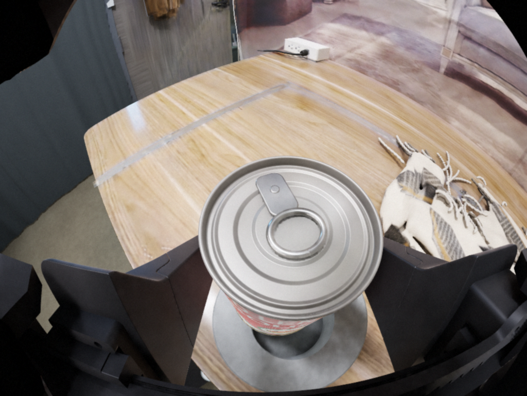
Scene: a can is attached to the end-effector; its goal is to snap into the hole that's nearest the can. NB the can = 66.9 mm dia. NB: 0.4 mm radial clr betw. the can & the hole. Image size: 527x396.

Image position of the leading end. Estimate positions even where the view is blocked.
(277, 291)
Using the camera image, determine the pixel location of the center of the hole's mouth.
(293, 318)
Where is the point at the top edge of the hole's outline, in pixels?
(291, 278)
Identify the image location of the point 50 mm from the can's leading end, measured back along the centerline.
(282, 270)
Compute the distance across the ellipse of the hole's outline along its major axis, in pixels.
84 px
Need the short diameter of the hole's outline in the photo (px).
81 px
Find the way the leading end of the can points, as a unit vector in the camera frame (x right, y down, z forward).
[0.00, 0.61, 0.80]
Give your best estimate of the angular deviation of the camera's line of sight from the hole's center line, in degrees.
10 deg
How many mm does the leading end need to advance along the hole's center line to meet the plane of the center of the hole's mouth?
Hard to tell from nearly end-on: roughly 2 to 21 mm. A side view would help.
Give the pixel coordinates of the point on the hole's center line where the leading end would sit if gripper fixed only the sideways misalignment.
(296, 316)
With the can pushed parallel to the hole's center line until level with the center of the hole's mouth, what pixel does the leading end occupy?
(275, 295)
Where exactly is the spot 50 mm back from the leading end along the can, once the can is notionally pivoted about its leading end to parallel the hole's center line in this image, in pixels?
(283, 271)
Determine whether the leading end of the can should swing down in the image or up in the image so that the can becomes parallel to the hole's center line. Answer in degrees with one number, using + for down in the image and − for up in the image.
-1
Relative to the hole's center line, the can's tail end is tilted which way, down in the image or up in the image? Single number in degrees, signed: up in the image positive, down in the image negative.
1
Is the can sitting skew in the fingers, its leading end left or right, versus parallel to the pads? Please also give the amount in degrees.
Left, 1 deg
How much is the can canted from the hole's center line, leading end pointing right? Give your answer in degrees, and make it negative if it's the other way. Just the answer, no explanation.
0
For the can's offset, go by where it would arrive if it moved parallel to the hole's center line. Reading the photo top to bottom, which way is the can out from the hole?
Toward the top
